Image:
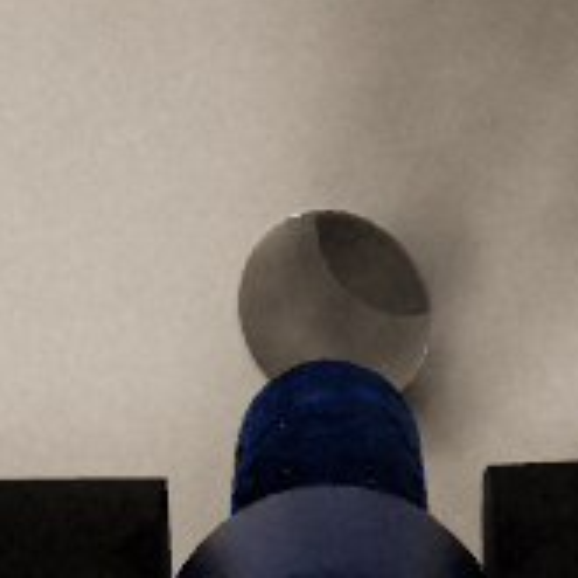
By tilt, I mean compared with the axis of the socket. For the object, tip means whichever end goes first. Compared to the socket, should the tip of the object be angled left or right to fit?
Right.
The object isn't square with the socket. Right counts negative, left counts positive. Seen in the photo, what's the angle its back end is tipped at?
-15.0°
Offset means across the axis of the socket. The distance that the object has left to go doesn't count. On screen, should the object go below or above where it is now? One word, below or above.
above
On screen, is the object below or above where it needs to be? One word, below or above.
below
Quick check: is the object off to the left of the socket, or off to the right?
It's off to the right.
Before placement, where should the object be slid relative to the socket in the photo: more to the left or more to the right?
It should be slid more to the left.
